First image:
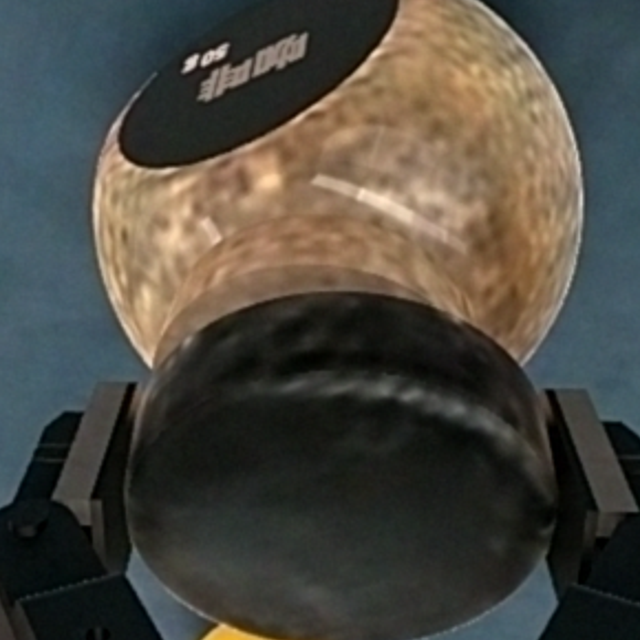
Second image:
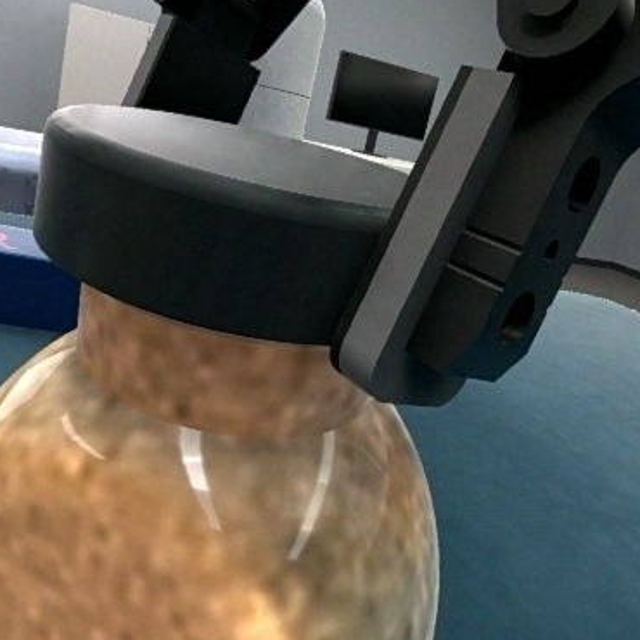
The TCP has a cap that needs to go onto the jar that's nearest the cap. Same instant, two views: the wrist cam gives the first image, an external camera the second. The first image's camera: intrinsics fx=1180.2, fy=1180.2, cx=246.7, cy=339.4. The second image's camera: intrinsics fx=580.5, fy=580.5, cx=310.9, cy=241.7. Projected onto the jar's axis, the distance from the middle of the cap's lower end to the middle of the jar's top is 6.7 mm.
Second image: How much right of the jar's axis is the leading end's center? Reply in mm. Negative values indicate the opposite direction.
-0.6
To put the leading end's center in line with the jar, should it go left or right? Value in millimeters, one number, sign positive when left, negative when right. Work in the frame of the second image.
-0.6
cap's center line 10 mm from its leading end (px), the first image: (337, 495)
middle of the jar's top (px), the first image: (316, 399)
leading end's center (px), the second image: (248, 251)
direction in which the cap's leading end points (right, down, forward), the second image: [-0.24, 0.94, 0.26]
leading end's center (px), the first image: (337, 447)
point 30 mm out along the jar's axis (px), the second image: (281, 110)
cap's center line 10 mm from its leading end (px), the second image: (261, 193)
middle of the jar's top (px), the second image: (246, 281)
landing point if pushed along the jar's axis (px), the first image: (339, 418)
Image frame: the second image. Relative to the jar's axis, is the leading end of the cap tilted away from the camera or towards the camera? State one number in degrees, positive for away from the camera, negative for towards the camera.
3
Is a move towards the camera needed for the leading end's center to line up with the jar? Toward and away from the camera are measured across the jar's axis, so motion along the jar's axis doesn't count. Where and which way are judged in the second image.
no
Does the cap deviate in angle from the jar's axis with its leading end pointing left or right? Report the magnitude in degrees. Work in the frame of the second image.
left, 1°
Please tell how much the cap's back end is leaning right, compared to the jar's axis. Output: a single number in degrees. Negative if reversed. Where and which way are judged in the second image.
1
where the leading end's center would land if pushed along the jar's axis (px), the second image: (241, 290)
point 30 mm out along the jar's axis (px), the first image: (302, 542)
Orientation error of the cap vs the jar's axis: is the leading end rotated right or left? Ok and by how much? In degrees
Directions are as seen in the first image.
left, 3°
